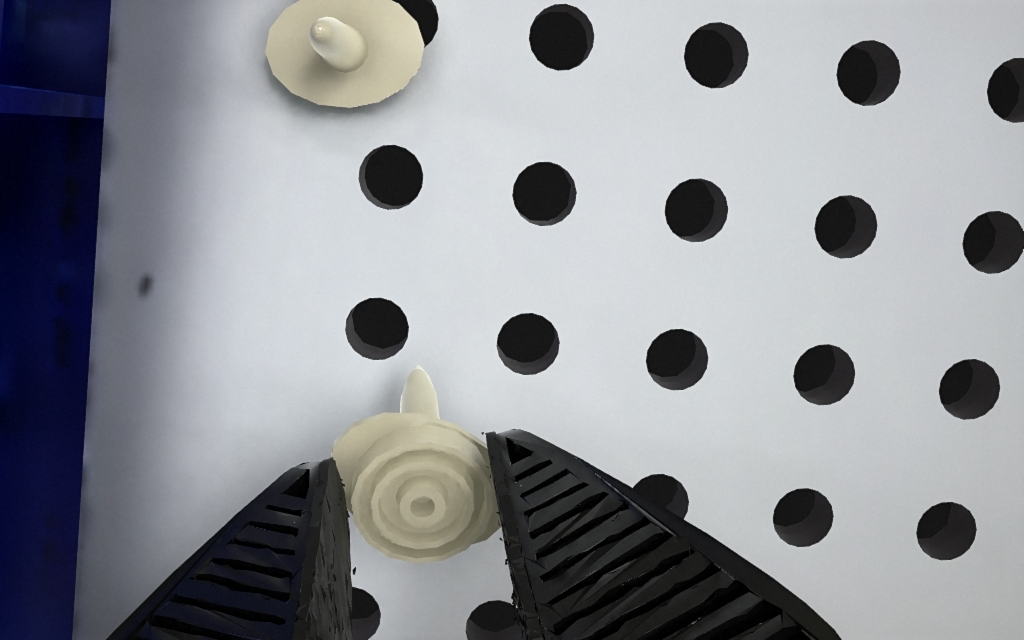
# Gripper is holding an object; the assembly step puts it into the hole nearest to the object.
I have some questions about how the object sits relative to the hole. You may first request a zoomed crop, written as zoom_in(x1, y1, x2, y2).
zoom_in(310, 240, 560, 490)
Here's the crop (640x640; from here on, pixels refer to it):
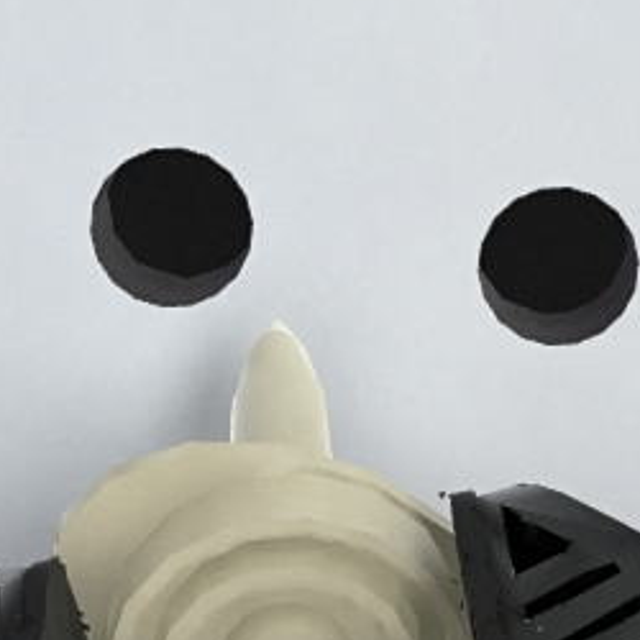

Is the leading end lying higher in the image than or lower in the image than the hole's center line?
lower

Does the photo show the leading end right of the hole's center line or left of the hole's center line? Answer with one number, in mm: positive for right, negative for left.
+7

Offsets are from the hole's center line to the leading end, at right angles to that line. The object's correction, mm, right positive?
-7 mm

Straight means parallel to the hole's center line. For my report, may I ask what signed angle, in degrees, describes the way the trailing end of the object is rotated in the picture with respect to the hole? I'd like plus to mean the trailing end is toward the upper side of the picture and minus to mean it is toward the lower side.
-15°

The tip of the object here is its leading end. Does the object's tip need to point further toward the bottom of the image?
Yes

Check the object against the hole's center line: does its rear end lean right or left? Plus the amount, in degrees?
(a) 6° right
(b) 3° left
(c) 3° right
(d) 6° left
c

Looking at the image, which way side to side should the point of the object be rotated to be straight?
Right

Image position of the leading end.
(275, 318)

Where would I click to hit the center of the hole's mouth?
(171, 227)

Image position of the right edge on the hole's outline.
(253, 227)

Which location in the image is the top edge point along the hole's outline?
(170, 146)

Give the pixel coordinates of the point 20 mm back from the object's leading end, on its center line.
(281, 487)

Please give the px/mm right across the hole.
15.9

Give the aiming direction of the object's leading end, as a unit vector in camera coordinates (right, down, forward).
[-0.09, -0.40, 0.91]

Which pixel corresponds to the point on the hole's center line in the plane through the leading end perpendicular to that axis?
(148, 274)

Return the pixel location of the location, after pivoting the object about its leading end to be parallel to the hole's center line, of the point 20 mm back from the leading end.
(258, 390)

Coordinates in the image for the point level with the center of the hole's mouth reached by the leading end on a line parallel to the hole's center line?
(288, 267)
